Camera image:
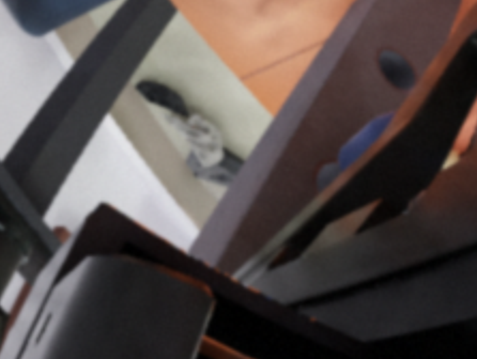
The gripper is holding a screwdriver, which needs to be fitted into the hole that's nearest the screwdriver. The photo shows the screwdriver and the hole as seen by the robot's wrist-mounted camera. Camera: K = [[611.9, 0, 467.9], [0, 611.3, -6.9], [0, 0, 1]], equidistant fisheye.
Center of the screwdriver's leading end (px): (356, 171)
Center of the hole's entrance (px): (342, 190)
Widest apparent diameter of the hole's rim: 62 px
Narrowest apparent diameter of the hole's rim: 43 px
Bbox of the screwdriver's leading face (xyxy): [334, 149, 377, 194]
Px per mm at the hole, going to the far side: 2.9
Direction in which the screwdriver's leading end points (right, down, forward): [-0.69, 0.66, 0.29]
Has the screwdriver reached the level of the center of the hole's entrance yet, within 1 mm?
No
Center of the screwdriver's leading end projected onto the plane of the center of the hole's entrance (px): (338, 184)
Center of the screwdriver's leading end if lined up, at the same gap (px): (360, 177)
